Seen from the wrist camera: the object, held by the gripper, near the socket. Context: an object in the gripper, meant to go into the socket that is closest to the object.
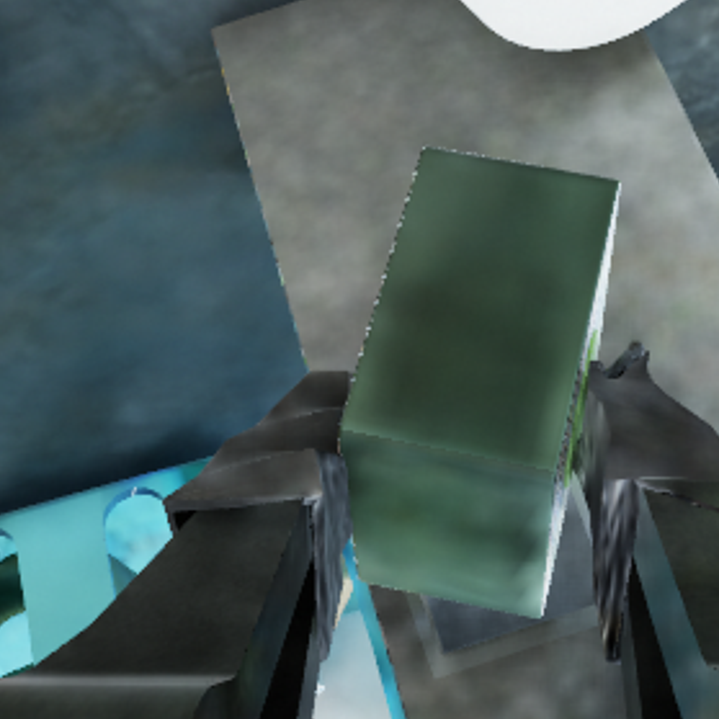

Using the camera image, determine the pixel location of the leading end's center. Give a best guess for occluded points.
(483, 465)

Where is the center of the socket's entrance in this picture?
(485, 487)

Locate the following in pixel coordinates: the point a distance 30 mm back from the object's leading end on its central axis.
(485, 334)

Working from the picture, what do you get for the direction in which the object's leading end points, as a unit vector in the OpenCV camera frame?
[0.01, 0.52, 0.86]

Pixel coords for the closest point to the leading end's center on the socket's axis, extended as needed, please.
(480, 468)

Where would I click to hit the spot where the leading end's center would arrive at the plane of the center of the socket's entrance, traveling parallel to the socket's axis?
(488, 484)

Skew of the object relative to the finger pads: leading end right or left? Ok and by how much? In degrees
0°

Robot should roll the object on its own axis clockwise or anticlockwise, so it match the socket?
anticlockwise

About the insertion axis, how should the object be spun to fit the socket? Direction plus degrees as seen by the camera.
CCW 29°

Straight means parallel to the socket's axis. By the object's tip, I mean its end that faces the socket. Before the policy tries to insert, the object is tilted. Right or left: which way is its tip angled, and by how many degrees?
Left, 7 degrees

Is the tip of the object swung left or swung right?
It's swung left.

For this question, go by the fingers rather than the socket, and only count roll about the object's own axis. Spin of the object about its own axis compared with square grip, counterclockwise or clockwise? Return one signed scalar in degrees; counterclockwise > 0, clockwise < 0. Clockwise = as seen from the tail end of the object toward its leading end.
-12

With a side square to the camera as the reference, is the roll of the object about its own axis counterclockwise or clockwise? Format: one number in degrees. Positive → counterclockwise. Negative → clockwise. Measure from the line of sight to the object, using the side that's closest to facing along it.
-11
